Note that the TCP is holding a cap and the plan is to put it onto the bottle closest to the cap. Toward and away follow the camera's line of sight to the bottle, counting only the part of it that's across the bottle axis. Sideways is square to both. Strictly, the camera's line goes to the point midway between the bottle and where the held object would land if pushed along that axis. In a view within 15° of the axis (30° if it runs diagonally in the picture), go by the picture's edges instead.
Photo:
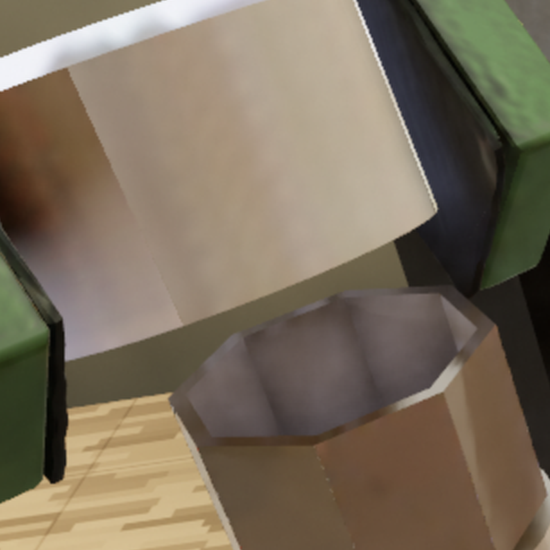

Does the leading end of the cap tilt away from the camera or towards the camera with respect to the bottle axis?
towards
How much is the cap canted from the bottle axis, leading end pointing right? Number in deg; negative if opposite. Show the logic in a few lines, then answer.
Leading end at (238, 282)
20 mm back along its center line: (129, 31)
If it were straight, that would be at (141, 34)
The difference has a component of 12.0 px left
At about 14.08 px/mm, that's 12.0 / 14.08 = 0.9 mm
Its top leans asin(0.9 / 20) = 3° that way, so its leading end points right
=> 3
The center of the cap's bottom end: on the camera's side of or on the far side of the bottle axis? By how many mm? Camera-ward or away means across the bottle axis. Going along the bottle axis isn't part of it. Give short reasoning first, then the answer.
Leading end at (238, 282), bottle at (330, 361)
Gap along the axis ≈ 9.4 mm
Pushed straight on, it lands at (279, 386)
Its miss has a component of 6.5 px towards the camera
Scale that way ≈ 5.13 px/mm
Offset = 6.5 / 5.13 = 1.3 mm
=> camera's side, 1.3 mm
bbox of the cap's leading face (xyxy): [31, 207, 437, 366]
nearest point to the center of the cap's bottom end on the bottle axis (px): (292, 258)
